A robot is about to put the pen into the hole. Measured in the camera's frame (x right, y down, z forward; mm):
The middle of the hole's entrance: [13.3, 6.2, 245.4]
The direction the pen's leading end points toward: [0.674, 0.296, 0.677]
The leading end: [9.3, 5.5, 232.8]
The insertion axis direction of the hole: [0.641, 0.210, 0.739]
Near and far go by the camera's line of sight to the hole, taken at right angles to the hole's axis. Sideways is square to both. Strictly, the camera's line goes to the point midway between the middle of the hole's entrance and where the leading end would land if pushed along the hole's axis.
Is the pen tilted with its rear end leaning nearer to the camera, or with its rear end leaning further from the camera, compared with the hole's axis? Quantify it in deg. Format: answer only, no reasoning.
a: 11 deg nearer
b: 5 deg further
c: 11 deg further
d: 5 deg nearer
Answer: b
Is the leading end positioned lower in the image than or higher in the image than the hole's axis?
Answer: lower
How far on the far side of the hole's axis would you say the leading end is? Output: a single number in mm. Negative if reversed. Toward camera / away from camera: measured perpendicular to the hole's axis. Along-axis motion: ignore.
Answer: -5
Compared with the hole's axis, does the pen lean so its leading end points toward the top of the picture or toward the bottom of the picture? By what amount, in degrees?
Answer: down, 4 deg
